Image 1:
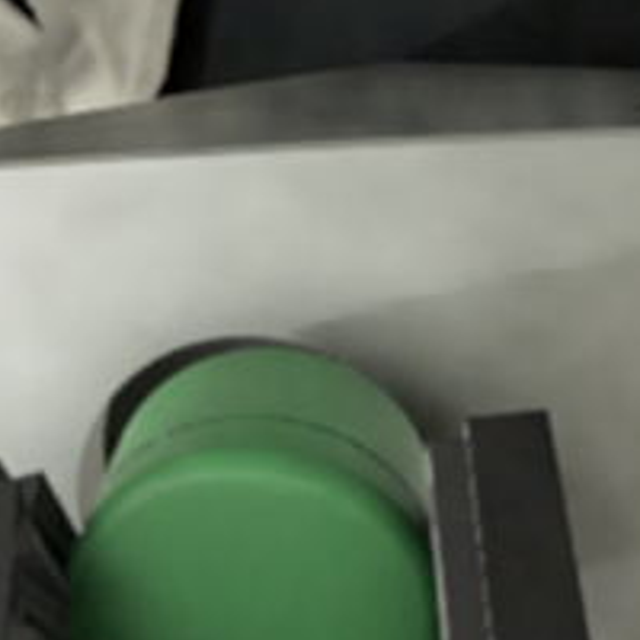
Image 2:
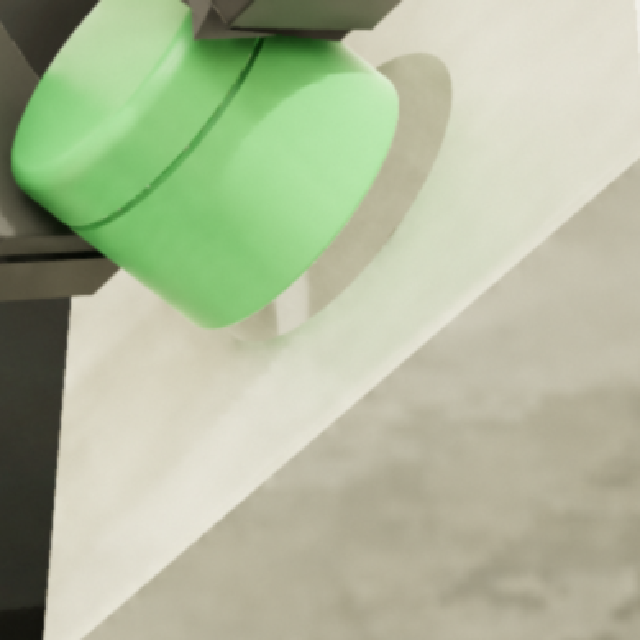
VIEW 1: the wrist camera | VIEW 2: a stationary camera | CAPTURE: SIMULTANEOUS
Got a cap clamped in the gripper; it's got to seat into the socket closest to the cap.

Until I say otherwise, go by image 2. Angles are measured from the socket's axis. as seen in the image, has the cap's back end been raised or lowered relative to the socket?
it's been raised.
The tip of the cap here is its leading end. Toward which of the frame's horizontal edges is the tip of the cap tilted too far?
Toward the bottom edge
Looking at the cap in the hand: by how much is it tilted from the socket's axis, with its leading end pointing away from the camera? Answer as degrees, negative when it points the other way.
-2
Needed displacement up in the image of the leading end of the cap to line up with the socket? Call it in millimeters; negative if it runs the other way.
3.2
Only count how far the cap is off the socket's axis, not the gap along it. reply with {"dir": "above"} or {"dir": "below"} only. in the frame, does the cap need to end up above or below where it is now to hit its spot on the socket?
{"dir": "above"}
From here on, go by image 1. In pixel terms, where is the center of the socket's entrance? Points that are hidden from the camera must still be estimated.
[247, 503]
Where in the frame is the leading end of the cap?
[271, 499]
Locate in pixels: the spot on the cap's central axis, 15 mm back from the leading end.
[260, 571]
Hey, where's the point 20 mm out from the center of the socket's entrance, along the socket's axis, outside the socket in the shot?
[231, 588]
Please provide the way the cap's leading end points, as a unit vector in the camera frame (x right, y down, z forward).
[0.03, -0.28, 0.96]
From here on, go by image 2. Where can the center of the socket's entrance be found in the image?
[334, 196]
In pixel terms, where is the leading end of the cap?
[293, 204]
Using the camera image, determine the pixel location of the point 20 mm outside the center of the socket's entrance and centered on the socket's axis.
[187, 88]
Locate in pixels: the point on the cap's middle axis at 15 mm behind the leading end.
[185, 117]
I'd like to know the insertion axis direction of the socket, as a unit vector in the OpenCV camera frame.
[0.75, 0.53, 0.39]
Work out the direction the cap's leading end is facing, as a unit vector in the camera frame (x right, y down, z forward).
[0.74, 0.58, 0.35]
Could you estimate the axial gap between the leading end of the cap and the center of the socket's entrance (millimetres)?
3.1
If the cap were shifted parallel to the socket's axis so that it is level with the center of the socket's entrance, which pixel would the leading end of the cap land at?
[316, 221]
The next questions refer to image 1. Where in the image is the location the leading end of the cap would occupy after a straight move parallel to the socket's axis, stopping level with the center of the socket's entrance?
[273, 487]
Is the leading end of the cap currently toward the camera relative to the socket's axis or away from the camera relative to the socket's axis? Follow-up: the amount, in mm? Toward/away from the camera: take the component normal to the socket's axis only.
2.1 mm toward
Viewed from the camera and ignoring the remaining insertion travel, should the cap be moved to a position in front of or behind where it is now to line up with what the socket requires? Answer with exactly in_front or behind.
behind
